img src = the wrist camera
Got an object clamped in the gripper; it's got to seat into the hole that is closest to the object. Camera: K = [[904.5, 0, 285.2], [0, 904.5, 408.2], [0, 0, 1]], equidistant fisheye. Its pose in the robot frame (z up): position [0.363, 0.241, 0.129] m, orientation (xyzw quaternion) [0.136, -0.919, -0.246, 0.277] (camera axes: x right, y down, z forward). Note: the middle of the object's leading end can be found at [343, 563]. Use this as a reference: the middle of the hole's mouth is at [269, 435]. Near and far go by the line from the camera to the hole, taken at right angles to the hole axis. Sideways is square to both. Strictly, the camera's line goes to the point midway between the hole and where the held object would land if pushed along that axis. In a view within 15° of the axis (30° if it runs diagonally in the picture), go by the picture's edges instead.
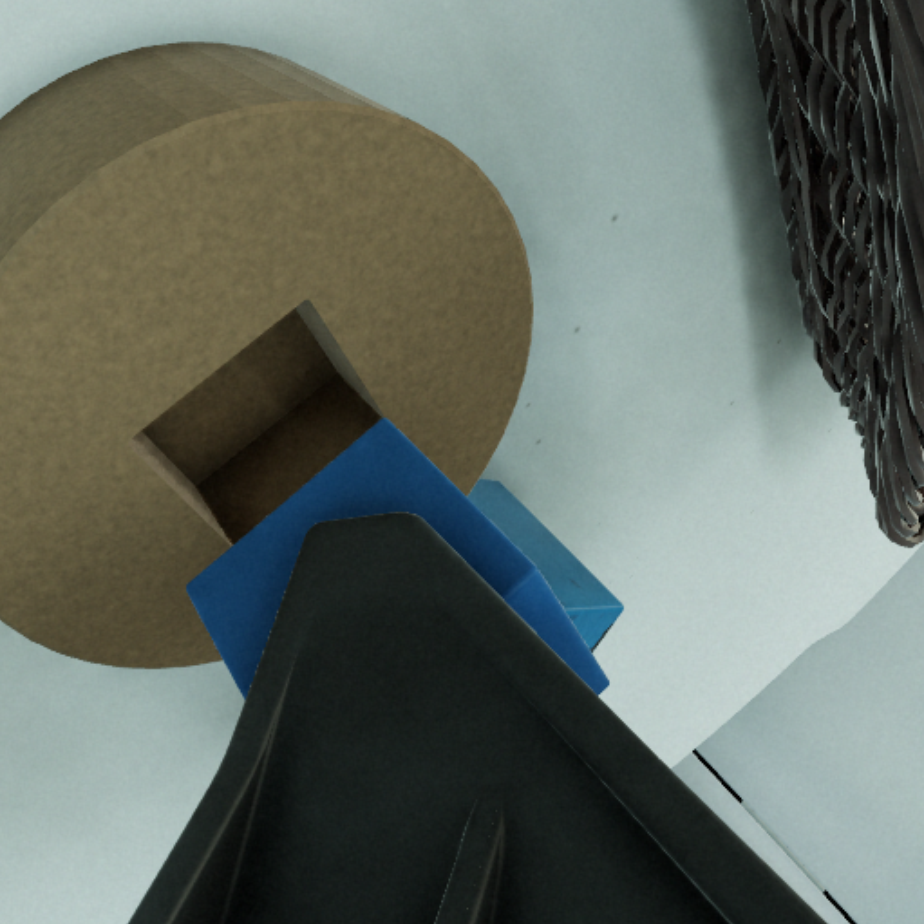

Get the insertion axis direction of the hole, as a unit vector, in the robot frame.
[0.00, 0.00, -1.00]
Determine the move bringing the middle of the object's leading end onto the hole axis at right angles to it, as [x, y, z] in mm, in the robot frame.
[-2.3, -1.5, 0.0]
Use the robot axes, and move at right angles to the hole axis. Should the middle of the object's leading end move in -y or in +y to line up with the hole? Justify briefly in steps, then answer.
Move right ≈ 2.6 mm, along [-0.60, -0.80, 0.00]
Move away from the camera ≈ 0.9 mm, along [-0.80, 0.60, 0.00]
y: 2.6 × -0.8 + 0.9 × 0.6 = -1.5 mm
Final answer: -y
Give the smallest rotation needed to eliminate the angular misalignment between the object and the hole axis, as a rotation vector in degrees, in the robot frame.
[-3, -4, 0]
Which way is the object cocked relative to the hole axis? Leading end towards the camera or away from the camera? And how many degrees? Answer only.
Away, 5°
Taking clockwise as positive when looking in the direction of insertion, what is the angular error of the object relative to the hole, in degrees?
-2°
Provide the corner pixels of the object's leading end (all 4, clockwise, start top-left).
[181, 585], [383, 413], [478, 543], [310, 685]
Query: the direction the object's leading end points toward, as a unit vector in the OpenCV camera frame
[-0.41, -0.47, 0.78]
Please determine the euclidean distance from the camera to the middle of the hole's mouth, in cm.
12.8 cm
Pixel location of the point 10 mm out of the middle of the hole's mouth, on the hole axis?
[301, 475]
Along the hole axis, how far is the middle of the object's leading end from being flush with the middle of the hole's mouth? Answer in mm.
26.5 mm
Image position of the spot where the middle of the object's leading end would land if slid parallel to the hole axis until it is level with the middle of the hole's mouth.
[252, 442]
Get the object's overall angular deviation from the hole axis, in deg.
5°
